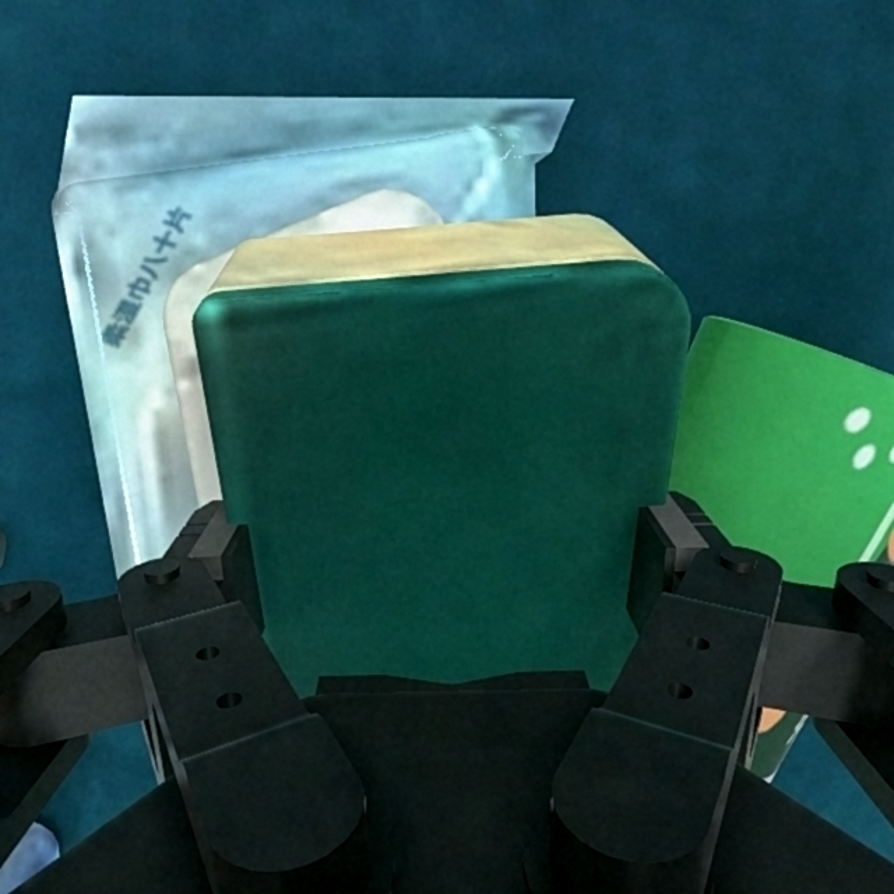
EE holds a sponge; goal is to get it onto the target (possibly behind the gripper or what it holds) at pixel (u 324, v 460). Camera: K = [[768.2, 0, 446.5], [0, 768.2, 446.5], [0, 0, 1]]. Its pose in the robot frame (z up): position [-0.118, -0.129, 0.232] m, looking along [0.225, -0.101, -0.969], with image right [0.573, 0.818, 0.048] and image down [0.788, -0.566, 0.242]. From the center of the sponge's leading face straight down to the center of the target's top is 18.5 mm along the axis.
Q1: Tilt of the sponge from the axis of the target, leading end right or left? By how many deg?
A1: Left, 1.5 degrees
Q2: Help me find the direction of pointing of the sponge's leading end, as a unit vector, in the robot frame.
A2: [-0.22, 0.13, -0.97]
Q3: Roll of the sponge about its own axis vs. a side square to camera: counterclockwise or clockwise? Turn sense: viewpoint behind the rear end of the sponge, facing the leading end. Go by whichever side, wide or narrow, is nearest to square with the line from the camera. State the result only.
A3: Clockwise
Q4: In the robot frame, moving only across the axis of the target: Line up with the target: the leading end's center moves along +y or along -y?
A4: -y
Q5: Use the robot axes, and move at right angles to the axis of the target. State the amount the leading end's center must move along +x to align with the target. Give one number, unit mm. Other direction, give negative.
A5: -13.1
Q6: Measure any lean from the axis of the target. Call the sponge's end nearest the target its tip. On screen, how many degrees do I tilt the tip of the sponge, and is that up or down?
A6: 14.8°, down
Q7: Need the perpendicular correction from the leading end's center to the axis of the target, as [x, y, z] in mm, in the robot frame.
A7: [-13.1, -23.0, 0.0]
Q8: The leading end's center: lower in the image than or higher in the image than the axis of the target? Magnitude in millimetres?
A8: Higher, 2.4 mm
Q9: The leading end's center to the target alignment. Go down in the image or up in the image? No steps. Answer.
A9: Down
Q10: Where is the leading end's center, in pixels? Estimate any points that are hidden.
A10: (436, 470)
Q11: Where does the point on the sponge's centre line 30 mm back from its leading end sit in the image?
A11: (446, 553)
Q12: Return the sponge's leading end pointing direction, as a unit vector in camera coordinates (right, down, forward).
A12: [-0.07, -0.48, 0.87]
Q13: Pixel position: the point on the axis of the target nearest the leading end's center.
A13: (315, 482)
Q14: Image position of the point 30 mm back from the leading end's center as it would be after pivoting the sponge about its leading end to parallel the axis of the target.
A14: (442, 515)
